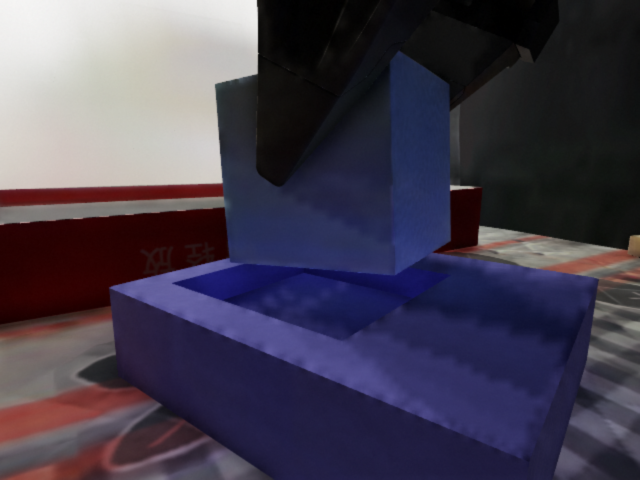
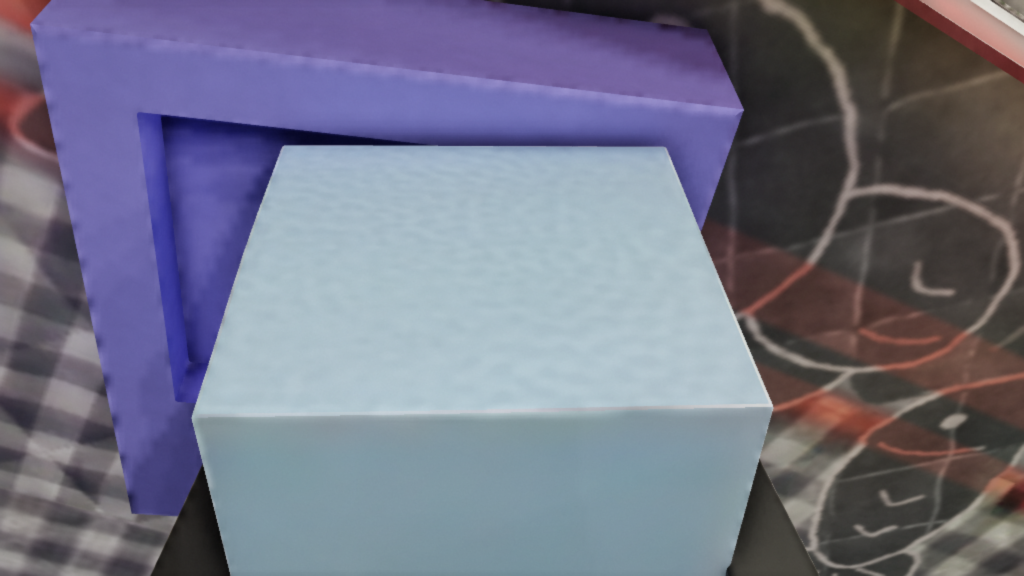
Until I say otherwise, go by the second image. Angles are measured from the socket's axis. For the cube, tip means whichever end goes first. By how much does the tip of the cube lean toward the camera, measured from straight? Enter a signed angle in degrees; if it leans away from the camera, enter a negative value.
-5°
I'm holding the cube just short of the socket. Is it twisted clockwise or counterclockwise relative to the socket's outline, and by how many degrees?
Counterclockwise, 7 degrees.
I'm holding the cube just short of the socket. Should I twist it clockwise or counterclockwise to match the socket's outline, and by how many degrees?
Clockwise, 7 degrees.
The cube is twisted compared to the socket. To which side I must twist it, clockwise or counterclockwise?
Clockwise
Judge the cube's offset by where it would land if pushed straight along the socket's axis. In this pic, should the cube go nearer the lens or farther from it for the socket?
Farther
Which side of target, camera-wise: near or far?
Near.
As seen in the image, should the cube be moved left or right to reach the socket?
Left
